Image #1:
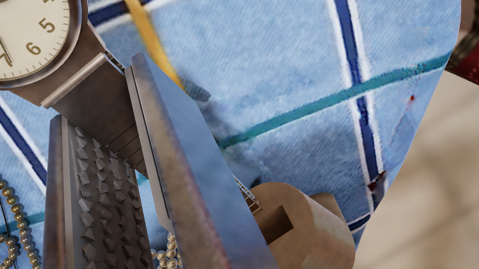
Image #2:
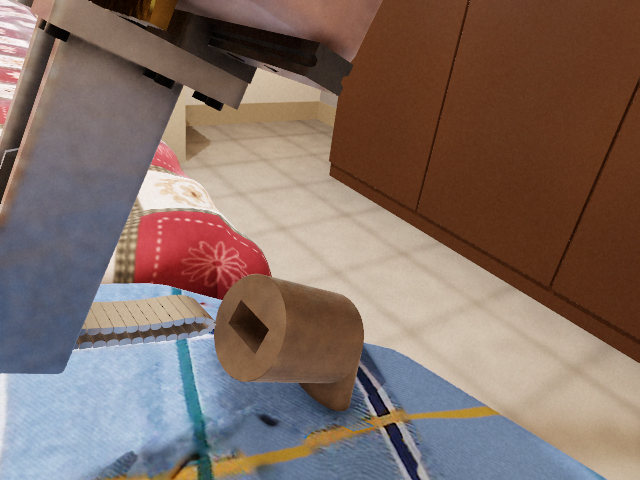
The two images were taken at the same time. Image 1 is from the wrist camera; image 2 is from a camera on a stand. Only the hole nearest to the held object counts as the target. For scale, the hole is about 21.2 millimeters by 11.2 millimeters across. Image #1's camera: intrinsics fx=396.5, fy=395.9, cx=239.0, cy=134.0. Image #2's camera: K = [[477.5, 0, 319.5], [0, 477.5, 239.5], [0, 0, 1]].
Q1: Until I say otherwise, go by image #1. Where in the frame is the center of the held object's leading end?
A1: (243, 221)
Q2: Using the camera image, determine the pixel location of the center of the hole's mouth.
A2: (267, 230)
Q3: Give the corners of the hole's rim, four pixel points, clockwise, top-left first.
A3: (242, 231), (282, 204), (293, 227), (252, 255)
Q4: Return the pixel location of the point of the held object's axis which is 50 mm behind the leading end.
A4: (151, 139)
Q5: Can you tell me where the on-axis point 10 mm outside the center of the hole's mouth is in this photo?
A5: (254, 224)
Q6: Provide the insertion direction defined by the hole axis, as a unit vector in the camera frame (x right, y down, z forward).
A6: [0.53, 0.39, 0.75]
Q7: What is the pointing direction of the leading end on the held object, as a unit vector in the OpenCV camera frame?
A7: [0.54, 0.61, 0.58]
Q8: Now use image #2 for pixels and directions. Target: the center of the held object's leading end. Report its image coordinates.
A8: (205, 314)
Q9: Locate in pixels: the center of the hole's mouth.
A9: (247, 326)
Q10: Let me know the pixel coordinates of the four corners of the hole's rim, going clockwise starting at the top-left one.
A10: (241, 299), (269, 329), (255, 354), (228, 323)
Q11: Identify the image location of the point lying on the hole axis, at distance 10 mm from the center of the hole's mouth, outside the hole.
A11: (227, 323)
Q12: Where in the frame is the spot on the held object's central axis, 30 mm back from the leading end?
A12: (117, 320)
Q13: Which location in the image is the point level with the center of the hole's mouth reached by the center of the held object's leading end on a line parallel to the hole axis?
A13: (249, 320)
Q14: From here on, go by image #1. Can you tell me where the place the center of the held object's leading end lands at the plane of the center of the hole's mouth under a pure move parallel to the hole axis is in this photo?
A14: (270, 233)
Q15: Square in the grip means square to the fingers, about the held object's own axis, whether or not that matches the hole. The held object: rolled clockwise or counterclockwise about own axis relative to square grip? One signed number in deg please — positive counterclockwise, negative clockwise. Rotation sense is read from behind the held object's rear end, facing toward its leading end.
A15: 6
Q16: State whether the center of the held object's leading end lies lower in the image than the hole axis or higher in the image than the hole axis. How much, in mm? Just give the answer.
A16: lower, 0.8 mm
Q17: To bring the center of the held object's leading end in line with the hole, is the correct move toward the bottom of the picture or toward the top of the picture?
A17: up
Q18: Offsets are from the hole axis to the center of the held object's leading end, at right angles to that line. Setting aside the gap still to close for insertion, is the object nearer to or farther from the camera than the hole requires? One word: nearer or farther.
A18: nearer
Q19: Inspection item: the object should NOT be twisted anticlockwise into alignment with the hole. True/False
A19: True
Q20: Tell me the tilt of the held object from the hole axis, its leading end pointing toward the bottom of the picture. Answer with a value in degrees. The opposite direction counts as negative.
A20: 13
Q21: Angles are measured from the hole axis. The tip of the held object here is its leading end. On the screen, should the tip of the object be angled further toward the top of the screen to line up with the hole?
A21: Yes
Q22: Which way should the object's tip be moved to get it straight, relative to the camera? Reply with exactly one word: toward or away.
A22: away
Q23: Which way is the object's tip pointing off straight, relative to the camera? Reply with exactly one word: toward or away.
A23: toward
